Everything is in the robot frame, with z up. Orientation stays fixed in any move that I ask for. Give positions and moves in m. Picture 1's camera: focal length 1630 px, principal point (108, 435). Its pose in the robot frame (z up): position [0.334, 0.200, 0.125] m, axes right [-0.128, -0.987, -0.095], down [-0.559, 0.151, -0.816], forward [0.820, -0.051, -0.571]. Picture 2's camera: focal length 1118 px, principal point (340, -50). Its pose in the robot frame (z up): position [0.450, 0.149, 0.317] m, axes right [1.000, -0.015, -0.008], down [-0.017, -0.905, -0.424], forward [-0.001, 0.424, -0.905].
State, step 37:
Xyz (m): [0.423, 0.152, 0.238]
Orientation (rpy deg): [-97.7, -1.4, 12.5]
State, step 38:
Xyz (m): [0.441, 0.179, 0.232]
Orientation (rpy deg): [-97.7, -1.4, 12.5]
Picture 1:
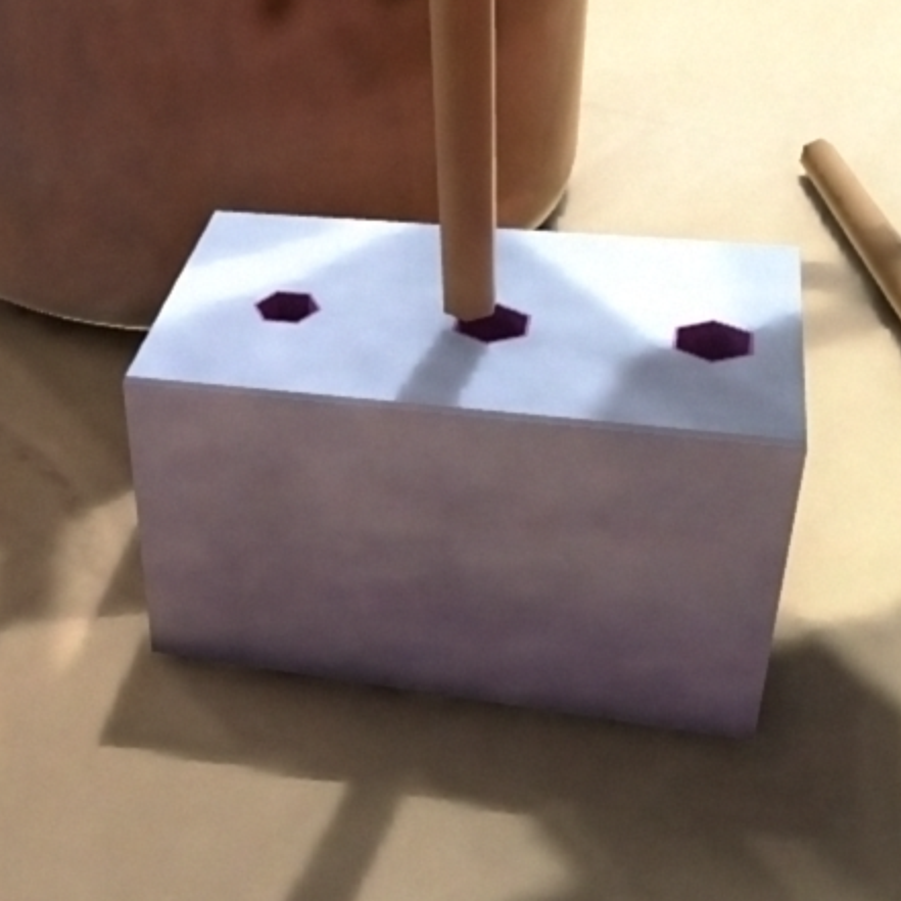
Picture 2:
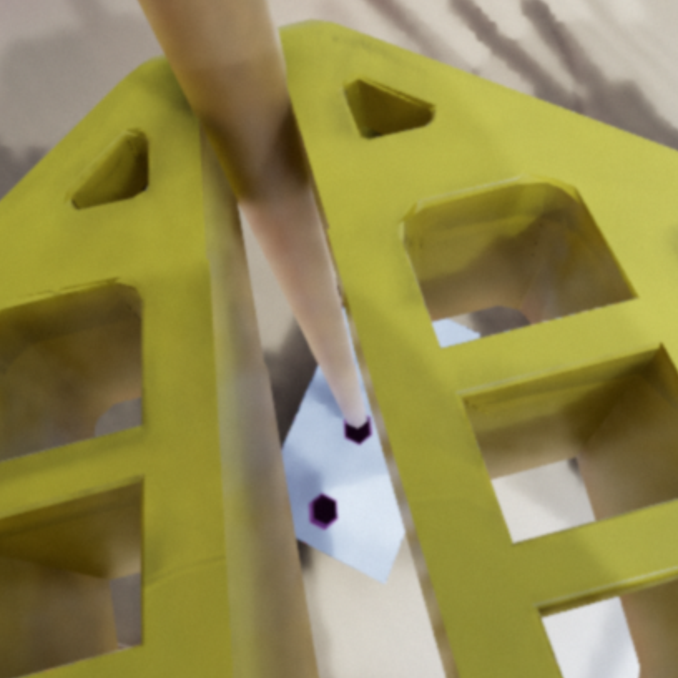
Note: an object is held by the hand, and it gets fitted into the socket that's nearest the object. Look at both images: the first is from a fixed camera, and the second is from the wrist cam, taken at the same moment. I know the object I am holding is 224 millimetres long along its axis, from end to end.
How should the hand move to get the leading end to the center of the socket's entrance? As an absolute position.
[0.441, 0.177, 0.230]
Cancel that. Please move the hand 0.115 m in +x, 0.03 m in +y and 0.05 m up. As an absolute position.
[0.556, 0.209, 0.282]
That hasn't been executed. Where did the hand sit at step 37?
[0.423, 0.152, 0.238]
